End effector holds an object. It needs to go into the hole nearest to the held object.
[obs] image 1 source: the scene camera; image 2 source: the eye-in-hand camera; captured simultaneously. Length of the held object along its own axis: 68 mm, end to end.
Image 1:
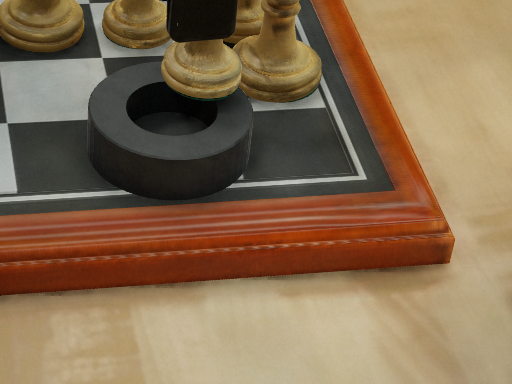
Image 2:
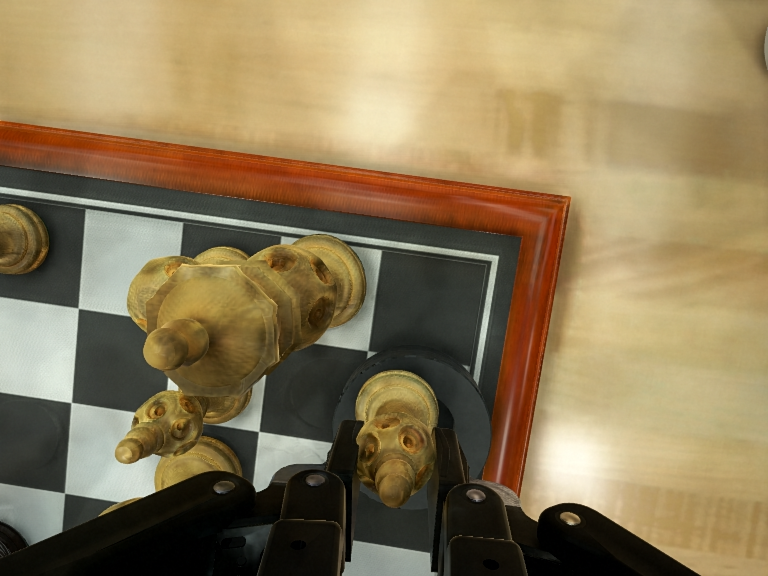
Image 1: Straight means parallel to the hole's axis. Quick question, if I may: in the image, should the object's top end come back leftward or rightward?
It should come back 3° leftward.
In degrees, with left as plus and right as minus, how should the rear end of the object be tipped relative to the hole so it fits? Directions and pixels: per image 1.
+3°
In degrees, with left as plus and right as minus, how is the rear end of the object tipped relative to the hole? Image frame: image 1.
-3°
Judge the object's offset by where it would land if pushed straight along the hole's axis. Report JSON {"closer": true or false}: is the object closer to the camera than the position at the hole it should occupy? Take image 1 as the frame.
{"closer": false}
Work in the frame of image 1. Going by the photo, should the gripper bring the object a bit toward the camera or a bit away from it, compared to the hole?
A bit toward the camera, 9.0 mm.
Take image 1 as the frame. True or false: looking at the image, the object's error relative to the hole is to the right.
True
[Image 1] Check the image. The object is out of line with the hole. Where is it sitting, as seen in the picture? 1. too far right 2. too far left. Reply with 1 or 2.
1
